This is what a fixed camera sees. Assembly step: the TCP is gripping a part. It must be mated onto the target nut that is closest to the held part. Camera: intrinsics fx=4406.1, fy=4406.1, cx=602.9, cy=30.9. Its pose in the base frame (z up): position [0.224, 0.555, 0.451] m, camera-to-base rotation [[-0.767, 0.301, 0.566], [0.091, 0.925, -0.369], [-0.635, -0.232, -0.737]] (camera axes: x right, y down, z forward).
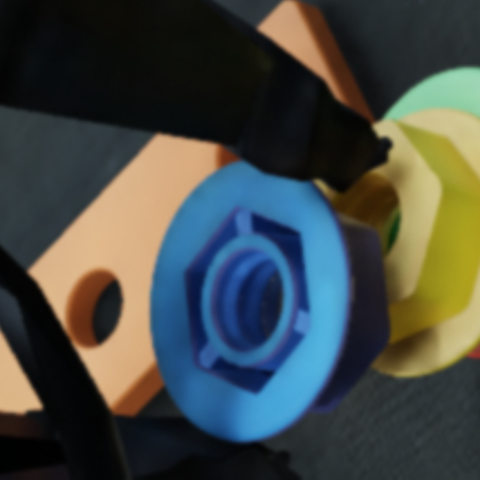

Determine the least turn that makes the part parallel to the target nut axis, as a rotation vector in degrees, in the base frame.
[6, -3, 0]
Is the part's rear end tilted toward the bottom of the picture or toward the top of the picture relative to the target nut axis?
Down
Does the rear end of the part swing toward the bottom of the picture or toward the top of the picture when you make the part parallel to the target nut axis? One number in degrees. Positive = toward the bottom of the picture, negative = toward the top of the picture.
-7
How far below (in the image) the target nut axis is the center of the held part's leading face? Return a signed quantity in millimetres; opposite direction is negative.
+11
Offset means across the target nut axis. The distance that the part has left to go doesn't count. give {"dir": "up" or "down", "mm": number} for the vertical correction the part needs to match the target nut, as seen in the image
{"dir": "up", "mm": 11}
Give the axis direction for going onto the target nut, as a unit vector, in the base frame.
[0.00, 0.00, -1.00]
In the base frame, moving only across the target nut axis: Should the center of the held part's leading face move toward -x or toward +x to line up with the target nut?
-x
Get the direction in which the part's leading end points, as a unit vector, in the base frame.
[-0.05, -0.11, -0.99]
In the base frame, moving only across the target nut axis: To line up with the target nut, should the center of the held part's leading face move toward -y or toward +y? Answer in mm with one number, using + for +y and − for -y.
-9
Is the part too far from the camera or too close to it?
Too far from the camera, by 2 mm.
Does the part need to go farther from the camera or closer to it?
Closer to the camera, by 2 mm.
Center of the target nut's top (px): (361, 223)
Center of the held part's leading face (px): (317, 306)
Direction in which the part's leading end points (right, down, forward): [0.66, 0.12, 0.74]
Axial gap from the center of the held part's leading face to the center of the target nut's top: 1 mm
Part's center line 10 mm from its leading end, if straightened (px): (261, 291)
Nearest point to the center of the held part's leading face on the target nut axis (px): (353, 220)
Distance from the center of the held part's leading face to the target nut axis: 12 mm
